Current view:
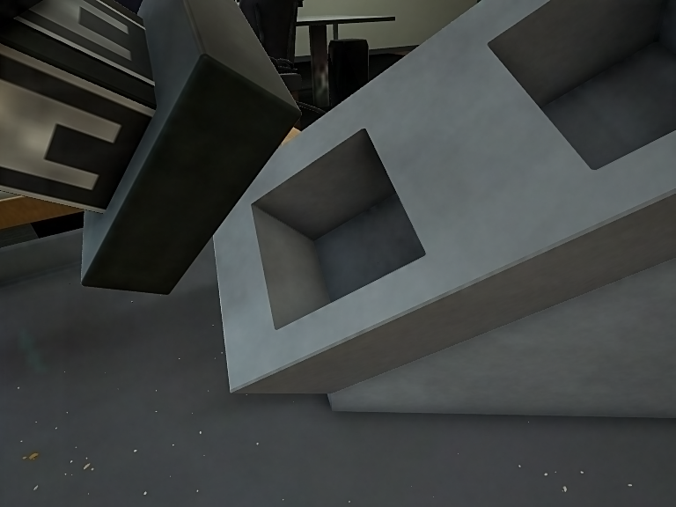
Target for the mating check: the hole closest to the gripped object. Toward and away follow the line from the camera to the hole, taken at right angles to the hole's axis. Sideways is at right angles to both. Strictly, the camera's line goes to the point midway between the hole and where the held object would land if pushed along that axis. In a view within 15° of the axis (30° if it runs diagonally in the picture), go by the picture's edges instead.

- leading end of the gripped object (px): (206, 143)
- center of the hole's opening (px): (322, 224)
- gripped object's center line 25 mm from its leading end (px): (38, 73)
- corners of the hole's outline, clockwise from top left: (250, 204), (367, 124), (425, 255), (273, 331)
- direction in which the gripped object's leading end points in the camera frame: [0.69, 0.18, 0.70]
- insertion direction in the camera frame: [0.51, 0.31, 0.80]
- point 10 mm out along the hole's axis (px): (300, 210)
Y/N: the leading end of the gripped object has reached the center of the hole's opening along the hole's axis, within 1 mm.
no
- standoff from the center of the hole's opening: 40.0 mm
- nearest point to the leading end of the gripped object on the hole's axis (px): (205, 145)
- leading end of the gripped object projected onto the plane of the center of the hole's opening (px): (322, 223)
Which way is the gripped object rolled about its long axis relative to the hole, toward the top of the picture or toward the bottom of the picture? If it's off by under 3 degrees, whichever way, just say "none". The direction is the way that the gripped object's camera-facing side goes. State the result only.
up
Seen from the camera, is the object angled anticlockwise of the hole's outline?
Yes
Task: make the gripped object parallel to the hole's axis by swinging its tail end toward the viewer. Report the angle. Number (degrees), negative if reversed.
7
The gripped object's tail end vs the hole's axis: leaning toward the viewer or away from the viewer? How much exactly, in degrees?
away, 7 degrees
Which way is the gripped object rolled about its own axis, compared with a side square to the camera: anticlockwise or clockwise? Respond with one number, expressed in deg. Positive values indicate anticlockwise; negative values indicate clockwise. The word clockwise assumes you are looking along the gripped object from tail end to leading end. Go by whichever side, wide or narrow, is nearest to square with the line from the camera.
-29
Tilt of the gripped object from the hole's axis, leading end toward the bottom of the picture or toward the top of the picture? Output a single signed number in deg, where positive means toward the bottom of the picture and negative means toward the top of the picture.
-12
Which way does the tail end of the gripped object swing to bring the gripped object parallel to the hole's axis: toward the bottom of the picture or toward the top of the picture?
up
